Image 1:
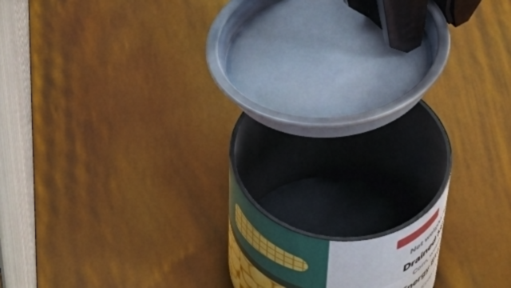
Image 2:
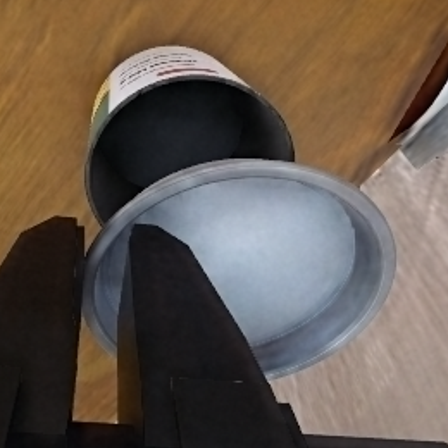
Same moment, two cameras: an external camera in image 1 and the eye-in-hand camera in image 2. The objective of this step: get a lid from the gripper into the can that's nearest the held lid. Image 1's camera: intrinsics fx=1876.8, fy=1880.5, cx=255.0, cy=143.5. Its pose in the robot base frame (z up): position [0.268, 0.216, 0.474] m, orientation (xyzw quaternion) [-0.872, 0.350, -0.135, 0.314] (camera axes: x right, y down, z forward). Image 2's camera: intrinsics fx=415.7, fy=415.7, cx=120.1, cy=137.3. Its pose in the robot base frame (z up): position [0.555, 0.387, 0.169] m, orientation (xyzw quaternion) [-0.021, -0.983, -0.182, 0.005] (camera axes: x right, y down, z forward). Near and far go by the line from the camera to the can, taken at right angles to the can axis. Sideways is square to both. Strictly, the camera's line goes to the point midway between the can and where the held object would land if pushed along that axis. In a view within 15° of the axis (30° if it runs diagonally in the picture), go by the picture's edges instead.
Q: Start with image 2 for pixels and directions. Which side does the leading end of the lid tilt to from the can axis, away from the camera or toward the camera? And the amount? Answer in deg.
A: Toward, 7°
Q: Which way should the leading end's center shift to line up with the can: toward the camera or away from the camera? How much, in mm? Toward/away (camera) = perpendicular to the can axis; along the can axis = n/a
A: Toward, 5.4 mm
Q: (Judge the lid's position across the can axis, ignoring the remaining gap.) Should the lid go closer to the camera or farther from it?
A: Closer
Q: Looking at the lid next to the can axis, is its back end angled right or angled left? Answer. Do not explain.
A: Left
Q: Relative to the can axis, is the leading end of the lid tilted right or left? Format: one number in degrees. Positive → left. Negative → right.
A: -3
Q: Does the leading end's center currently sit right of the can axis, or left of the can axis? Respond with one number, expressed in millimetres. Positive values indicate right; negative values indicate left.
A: 0.4
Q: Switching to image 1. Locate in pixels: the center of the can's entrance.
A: (340,152)
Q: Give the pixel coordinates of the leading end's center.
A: (328,63)
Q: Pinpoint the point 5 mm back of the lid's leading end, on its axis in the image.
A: (327,50)
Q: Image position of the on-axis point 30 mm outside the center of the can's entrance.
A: (346,83)
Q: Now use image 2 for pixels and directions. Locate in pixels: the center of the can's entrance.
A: (189,178)
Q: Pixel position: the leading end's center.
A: (225,266)
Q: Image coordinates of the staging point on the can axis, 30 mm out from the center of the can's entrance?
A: (211,234)
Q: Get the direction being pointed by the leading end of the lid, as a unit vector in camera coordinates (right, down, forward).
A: [-0.02, -0.48, 0.88]
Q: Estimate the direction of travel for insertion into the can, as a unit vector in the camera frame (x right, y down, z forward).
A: [-0.02, -0.36, 0.93]
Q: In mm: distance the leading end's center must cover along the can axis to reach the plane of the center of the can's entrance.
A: 35.7 mm
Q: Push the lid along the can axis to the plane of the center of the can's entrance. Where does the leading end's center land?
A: (196,192)
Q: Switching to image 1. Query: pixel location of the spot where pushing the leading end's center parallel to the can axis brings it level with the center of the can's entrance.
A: (323,146)
